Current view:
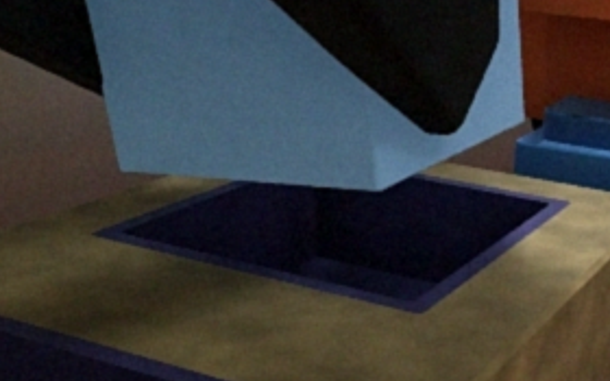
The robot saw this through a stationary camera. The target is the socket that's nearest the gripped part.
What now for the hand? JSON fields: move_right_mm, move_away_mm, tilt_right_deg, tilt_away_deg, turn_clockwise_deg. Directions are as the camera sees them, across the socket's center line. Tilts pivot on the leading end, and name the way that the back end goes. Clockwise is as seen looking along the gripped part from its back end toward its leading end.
{"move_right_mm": 1.8, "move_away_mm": 0.5, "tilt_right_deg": 6, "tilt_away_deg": -3, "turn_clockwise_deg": -1}
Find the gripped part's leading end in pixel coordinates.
(336, 144)
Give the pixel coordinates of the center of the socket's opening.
(353, 216)
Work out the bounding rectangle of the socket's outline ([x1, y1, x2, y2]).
[118, 158, 551, 302]
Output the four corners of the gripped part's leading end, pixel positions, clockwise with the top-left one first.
(117, 171), (306, 112), (526, 121), (380, 192)
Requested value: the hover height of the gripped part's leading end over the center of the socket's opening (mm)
9 mm
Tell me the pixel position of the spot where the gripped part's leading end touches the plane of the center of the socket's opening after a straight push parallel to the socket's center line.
(337, 218)
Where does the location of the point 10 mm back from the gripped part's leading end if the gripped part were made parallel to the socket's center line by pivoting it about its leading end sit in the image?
(334, 52)
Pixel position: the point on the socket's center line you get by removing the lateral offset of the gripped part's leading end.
(352, 143)
